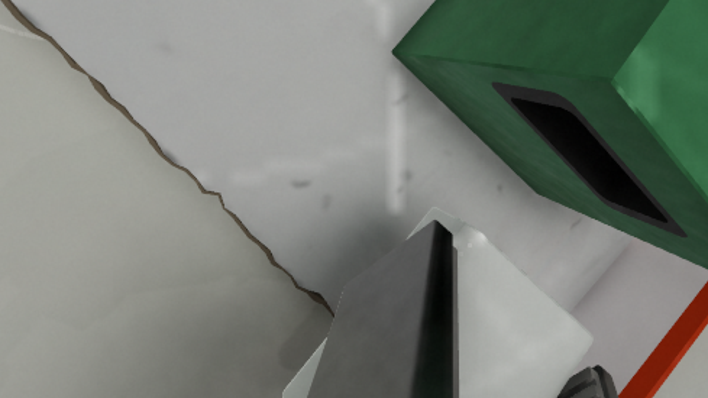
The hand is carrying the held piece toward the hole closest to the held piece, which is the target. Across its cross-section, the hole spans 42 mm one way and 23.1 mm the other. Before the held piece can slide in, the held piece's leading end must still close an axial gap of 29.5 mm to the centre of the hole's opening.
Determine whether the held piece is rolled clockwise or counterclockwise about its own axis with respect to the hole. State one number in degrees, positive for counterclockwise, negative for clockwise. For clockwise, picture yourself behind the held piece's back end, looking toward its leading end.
6.1

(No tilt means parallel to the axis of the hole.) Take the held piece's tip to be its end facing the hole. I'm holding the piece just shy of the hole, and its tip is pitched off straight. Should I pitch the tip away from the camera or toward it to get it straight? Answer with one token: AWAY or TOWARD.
TOWARD

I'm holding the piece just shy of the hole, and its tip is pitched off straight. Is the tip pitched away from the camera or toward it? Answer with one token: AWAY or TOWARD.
AWAY

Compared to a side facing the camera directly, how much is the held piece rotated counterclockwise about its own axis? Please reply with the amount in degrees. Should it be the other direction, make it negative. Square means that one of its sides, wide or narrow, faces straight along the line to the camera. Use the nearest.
-34.1
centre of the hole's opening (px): [589, 160]
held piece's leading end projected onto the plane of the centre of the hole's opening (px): [589, 163]
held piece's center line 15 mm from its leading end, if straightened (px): [472, 329]
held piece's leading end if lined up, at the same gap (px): [513, 269]
